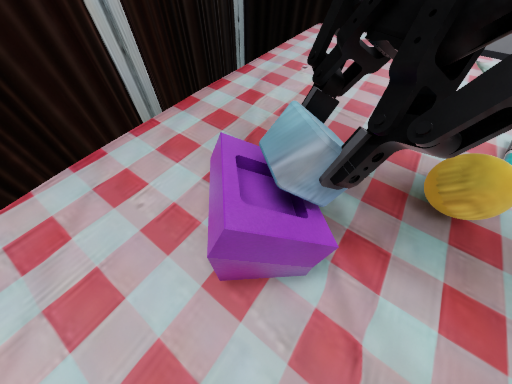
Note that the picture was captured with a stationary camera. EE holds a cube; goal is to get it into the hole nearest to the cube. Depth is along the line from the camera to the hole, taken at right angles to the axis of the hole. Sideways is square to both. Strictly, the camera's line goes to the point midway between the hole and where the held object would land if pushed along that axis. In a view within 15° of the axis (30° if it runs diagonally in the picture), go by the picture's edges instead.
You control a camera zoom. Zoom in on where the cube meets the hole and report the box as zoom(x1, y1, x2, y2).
zoom(190, 100, 370, 280)
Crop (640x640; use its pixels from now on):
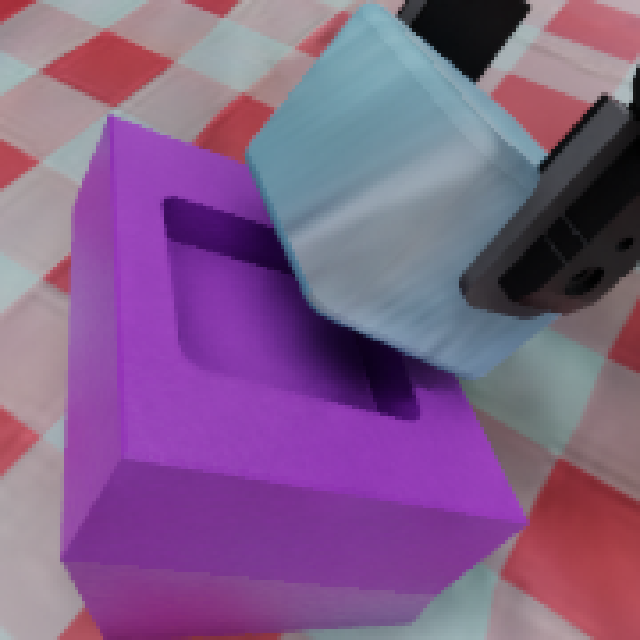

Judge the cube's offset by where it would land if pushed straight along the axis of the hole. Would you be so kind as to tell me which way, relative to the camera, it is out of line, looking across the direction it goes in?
Away from the camera

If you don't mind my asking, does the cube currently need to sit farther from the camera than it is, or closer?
closer

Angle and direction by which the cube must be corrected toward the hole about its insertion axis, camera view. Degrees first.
6.3° clockwise

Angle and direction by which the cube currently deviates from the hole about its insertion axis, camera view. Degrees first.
6.3° counterclockwise

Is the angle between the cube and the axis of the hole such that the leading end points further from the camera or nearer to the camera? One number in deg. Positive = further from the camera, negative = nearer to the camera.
-6.9

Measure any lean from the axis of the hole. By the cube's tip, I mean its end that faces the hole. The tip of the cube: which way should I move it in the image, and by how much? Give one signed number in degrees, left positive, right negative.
-9.0°
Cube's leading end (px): [358, 268]
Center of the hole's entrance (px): [291, 301]
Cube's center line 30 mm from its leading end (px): [465, 163]
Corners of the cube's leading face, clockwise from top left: [235, 148], [389, 235], [483, 391], [308, 320]
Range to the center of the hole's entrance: 14.7 cm
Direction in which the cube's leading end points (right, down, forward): [-0.60, 0.64, 0.48]
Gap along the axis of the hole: 9.2 mm
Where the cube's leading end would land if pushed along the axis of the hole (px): [335, 299]
